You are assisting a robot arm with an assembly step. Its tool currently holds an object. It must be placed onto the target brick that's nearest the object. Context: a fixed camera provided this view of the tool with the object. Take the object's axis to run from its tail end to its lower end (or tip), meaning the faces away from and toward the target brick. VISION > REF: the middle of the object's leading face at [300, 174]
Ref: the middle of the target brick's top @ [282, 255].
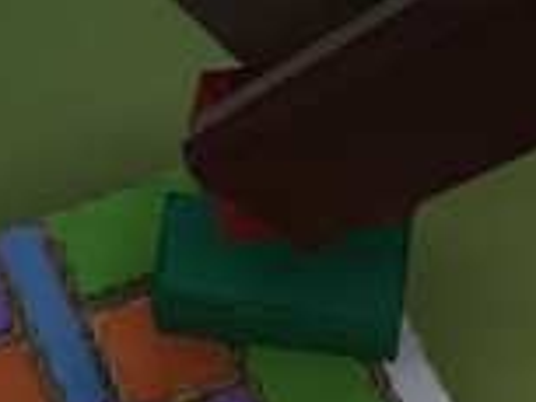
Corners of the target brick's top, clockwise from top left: [171, 190], [405, 220], [394, 320], [156, 290]
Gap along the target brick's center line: 10 mm
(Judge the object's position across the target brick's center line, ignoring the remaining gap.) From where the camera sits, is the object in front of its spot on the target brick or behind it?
behind
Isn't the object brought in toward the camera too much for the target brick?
No
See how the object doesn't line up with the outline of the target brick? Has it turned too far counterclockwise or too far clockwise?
counterclockwise
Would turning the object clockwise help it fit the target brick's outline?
Yes.
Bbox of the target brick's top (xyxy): [156, 190, 405, 320]
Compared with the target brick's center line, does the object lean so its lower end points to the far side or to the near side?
Near side
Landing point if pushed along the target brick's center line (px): [301, 217]
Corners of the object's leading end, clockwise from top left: [187, 125], [370, 111], [410, 222], [225, 243]
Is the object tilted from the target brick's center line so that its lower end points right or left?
Left
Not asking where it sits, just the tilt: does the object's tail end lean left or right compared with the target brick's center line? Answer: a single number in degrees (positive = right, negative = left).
14.6
